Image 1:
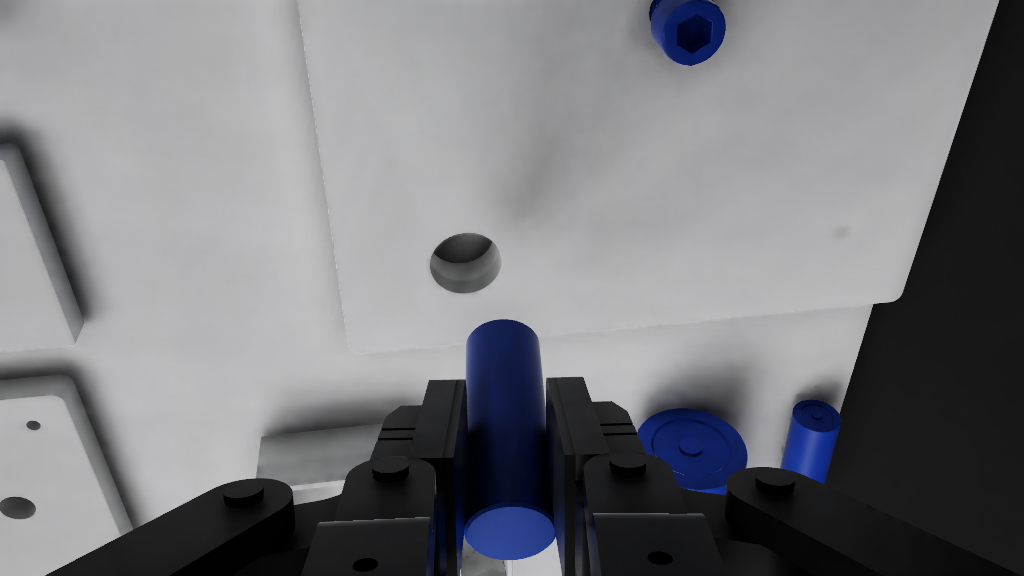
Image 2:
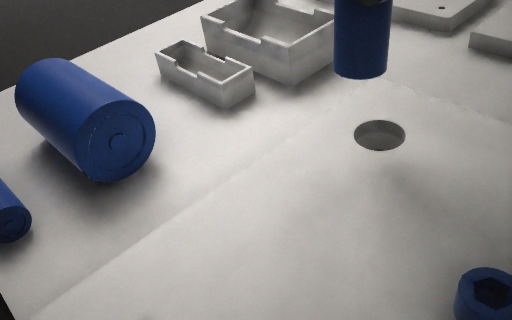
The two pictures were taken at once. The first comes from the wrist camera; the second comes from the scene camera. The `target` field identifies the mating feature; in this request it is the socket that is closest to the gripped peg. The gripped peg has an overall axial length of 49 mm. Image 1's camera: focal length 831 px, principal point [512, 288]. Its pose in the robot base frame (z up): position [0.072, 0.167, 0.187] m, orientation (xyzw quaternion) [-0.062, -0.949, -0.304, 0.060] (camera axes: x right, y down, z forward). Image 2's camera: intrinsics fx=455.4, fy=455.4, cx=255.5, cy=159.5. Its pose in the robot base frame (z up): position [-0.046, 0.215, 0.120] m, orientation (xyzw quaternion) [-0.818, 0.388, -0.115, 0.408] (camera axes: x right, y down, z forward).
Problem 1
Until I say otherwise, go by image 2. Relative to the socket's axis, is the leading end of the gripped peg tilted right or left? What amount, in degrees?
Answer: Left, 2°

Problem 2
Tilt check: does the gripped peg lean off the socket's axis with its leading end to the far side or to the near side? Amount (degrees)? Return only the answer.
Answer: Near side, 7°

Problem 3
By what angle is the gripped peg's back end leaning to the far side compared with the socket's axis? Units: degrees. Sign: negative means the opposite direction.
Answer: 7
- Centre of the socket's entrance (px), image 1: [466, 264]
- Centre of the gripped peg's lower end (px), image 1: [502, 346]
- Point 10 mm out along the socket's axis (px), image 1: [470, 287]
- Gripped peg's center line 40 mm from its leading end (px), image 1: [509, 492]
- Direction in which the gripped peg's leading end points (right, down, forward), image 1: [-0.04, -0.61, 0.79]
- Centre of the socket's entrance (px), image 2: [379, 134]
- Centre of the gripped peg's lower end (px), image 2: [359, 69]
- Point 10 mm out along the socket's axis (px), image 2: [380, 110]
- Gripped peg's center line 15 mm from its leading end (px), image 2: [362, 21]
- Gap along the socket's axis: 26 mm
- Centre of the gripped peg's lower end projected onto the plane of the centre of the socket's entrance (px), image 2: [358, 136]
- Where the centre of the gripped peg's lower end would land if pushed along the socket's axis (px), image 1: [487, 279]
